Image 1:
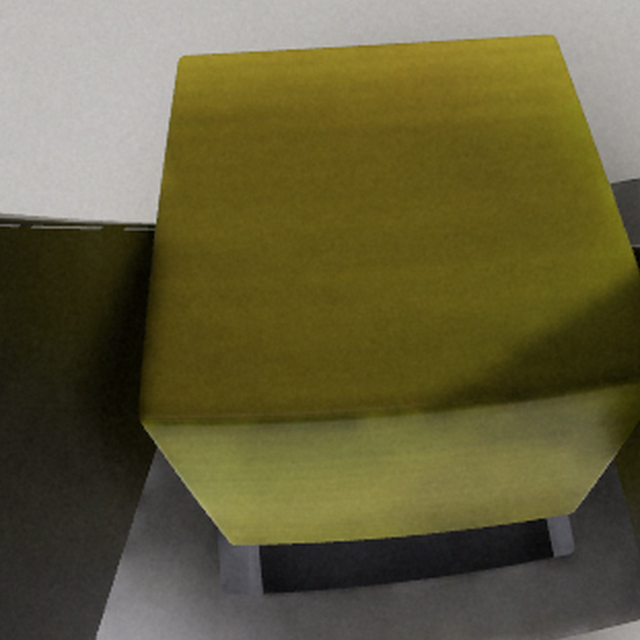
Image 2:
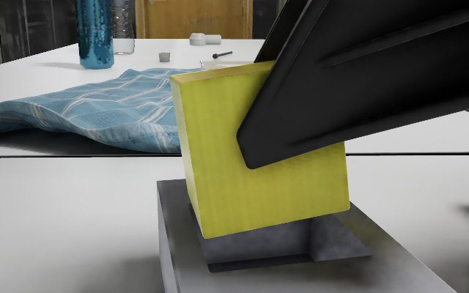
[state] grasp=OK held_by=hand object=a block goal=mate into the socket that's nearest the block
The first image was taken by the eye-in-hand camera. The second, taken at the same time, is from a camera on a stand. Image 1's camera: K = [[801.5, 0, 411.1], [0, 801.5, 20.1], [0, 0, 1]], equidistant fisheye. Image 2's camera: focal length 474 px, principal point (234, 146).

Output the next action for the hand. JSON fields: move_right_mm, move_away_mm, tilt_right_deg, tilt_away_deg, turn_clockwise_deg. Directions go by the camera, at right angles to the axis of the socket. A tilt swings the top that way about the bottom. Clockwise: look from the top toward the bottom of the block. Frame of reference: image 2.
{"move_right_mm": 3.8, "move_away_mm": -2.0, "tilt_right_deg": 8, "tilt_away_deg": -3, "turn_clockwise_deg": -1}
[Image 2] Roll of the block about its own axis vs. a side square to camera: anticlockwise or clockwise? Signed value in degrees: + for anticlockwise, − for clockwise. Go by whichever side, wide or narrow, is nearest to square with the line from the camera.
12
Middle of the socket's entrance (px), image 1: (376, 421)
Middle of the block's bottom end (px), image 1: (387, 386)
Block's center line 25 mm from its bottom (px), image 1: (386, 309)
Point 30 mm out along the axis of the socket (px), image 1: (354, 367)
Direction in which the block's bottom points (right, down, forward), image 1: [-0.02, 0.77, 0.64]
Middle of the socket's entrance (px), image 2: (270, 226)
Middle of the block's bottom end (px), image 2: (260, 201)
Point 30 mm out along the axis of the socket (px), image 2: (272, 149)
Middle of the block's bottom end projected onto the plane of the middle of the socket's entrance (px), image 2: (260, 223)
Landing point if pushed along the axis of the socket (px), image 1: (392, 401)
